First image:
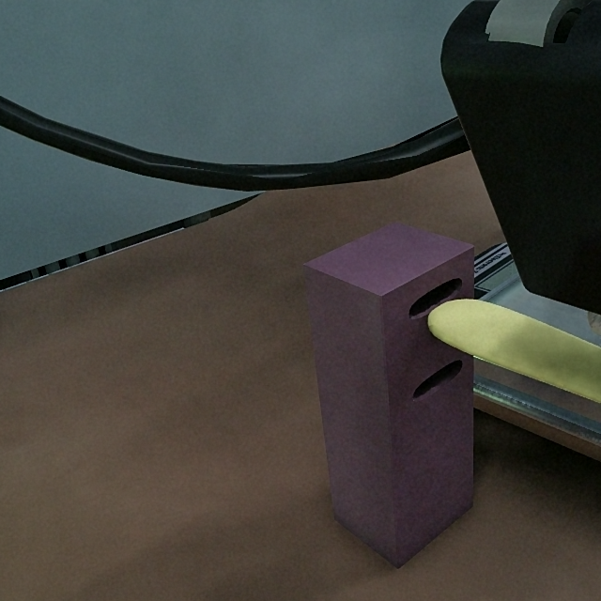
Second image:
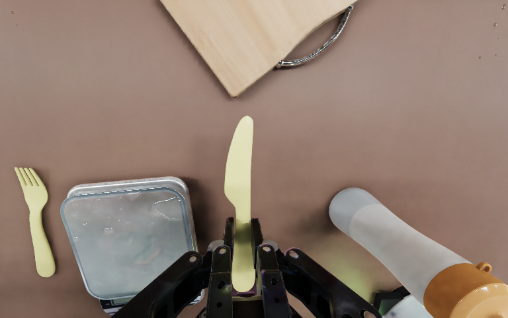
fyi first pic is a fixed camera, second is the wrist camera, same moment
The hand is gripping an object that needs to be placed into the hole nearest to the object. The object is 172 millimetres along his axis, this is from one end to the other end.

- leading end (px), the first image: (436, 309)
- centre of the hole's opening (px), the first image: (436, 298)
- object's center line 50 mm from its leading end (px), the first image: (591, 372)
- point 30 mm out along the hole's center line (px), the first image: (523, 331)
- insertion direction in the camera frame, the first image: [-0.64, -0.30, 0.71]
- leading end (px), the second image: (243, 291)
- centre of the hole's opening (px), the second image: (243, 294)
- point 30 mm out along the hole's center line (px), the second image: (243, 269)
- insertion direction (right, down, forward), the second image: [-0.02, 0.98, 0.22]
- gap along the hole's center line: 0 mm
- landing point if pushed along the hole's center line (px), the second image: (243, 291)
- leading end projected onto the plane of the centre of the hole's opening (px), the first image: (436, 309)

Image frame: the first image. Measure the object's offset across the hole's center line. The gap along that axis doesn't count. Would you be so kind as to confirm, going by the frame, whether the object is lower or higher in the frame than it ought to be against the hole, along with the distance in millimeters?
Lower, 3 mm

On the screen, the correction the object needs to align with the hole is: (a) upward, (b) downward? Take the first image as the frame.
(a) upward

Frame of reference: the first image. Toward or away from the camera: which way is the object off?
Away from the camera

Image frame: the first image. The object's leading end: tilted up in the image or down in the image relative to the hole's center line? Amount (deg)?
0 degrees
